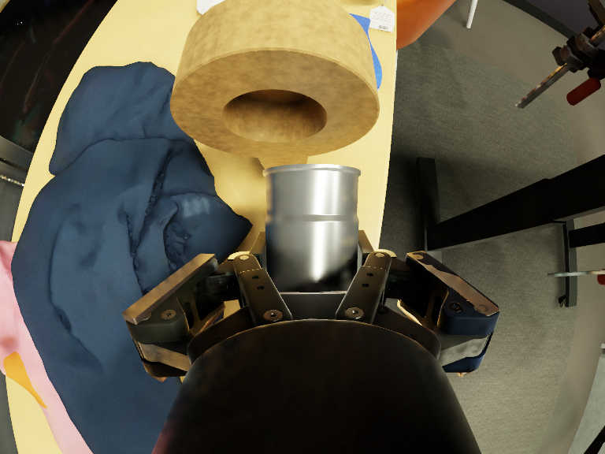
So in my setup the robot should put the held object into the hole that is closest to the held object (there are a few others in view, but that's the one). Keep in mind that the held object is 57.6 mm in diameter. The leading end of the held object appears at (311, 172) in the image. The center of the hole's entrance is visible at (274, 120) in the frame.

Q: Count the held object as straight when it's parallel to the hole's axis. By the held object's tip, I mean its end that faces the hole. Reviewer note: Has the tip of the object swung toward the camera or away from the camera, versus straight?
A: The tip has swung 12° toward the camera.
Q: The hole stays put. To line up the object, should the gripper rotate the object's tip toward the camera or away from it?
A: Rotate the tip 12° away from the camera.
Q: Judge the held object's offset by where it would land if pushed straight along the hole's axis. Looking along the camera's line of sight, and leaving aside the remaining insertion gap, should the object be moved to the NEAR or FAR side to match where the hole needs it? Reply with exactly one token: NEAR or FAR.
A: NEAR
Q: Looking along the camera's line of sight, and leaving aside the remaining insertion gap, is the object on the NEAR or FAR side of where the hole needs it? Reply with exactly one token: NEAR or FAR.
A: FAR
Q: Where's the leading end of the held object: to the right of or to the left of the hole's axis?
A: Right
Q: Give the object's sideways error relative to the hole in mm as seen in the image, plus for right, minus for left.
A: +21.7 mm
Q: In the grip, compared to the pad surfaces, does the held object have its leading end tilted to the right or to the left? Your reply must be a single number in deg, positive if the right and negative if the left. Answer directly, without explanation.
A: 1
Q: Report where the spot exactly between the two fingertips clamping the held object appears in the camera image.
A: (311, 244)
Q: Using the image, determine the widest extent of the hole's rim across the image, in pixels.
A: 106 px
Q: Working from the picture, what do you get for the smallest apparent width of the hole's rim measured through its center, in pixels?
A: 53 px
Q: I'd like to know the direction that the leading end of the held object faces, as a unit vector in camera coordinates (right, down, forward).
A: [0.00, -1.00, -0.05]
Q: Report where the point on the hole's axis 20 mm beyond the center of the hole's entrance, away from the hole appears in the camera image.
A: (272, 152)
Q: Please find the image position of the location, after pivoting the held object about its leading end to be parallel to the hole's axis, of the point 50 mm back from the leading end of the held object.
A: (312, 257)
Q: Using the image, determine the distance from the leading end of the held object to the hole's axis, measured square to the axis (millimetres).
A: 30.0 mm
